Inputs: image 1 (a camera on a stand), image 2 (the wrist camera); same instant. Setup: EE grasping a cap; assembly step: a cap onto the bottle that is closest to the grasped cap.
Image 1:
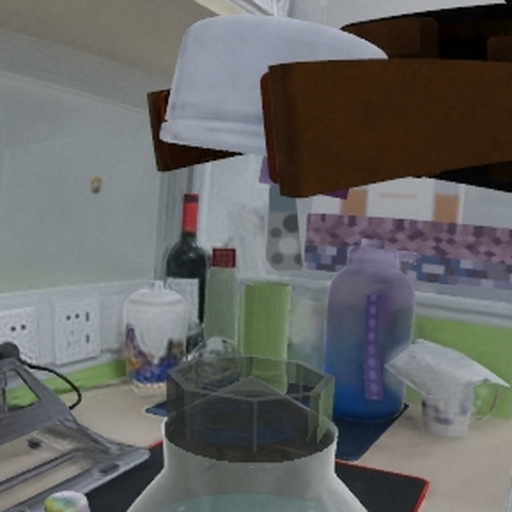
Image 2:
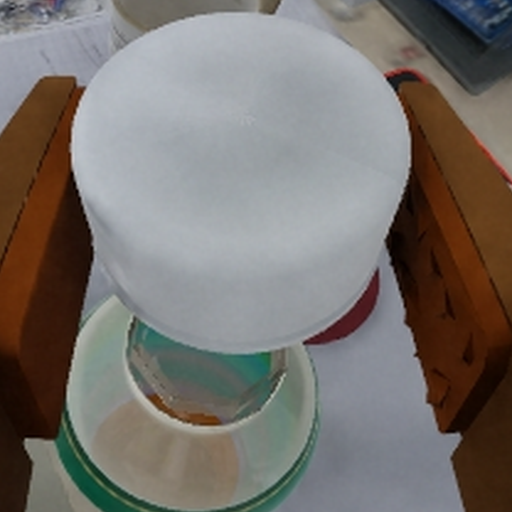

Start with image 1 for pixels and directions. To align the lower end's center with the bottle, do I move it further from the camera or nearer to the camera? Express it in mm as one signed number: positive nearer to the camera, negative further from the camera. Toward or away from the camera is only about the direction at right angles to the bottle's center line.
-1.7
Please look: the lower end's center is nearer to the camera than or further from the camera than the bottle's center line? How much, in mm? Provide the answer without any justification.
1.7 mm nearer
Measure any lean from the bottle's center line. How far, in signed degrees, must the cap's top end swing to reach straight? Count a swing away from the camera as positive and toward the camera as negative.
+8°
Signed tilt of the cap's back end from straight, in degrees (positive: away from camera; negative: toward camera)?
-8°
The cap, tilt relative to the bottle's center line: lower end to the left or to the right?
left
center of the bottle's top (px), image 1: (251, 373)
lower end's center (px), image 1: (268, 154)
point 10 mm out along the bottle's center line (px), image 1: (254, 306)
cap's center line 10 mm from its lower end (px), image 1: (281, 85)
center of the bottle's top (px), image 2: (213, 329)
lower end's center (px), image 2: (238, 216)
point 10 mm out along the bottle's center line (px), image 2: (223, 303)
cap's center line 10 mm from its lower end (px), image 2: (240, 158)
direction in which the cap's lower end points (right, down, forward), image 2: [-0.07, 0.59, 0.80]
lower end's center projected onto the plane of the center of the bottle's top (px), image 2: (202, 324)
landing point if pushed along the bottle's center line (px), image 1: (253, 377)
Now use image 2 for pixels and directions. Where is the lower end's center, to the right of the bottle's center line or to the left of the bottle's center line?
left
